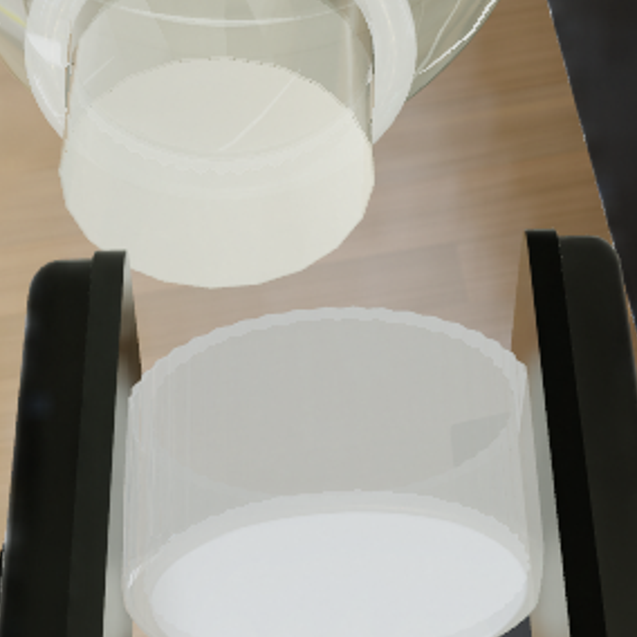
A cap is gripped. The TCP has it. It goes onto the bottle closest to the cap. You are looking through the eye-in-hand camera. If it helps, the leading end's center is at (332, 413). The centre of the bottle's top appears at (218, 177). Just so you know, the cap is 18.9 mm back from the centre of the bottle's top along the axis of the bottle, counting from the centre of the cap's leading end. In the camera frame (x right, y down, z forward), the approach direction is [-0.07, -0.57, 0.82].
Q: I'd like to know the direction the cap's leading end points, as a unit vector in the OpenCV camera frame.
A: [-0.07, -0.73, 0.68]
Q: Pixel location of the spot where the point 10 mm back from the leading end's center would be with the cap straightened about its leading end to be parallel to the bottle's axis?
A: (335, 531)
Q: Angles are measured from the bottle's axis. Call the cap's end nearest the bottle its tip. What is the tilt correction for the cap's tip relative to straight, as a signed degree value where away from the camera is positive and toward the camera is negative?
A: +12.5°
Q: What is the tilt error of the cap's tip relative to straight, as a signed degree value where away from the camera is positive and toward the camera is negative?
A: -12.5°
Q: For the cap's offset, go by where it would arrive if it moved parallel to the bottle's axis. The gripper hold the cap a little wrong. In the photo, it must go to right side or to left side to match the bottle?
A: Left side
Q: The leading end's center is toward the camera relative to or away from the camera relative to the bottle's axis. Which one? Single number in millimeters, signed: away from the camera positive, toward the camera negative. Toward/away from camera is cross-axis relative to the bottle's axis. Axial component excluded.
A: 4.9
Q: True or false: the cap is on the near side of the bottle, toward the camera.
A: False
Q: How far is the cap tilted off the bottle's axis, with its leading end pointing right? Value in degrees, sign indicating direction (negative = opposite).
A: -0.6
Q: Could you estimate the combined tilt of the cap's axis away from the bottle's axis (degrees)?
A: 12.5 deg
